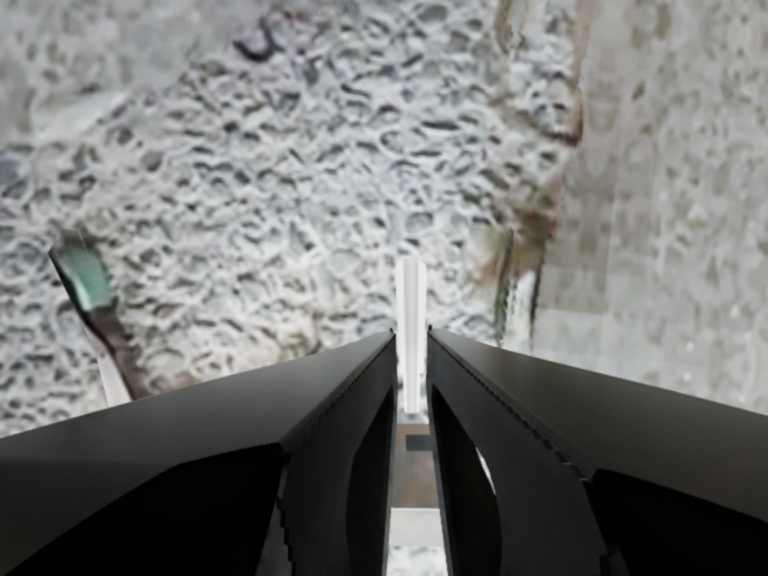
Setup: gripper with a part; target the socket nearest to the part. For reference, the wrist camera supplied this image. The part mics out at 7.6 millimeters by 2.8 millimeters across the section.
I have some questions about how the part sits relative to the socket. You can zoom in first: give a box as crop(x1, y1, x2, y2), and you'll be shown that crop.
crop(340, 350, 470, 480)
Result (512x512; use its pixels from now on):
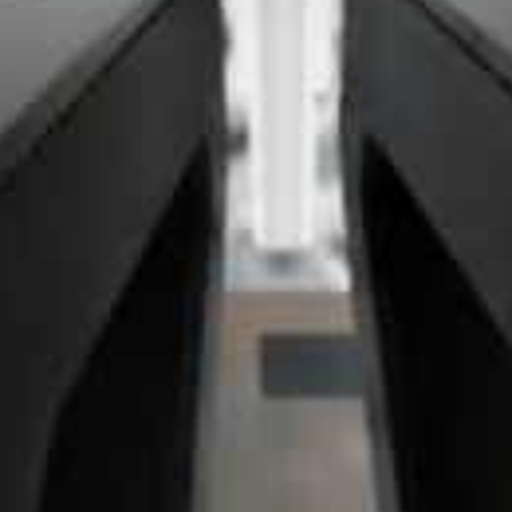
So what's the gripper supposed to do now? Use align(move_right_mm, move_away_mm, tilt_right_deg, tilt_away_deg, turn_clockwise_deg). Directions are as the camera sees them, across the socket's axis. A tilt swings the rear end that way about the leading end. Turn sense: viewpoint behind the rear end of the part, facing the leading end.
align(3.1, -2.9, 0, 3, 0)
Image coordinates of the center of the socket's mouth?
[313, 364]
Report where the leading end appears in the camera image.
[282, 232]
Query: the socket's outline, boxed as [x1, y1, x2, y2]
[258, 333, 372, 398]
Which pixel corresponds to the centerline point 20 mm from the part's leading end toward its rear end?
[281, 108]
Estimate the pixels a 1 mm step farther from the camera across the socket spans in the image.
9.8
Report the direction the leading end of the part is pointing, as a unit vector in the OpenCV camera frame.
[0.06, 0.80, 0.60]
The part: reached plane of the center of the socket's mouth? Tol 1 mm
No
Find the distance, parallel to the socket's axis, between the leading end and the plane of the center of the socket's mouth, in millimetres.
18.7 mm
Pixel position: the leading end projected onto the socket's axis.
[315, 262]
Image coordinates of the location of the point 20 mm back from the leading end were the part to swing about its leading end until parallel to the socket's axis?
[280, 98]
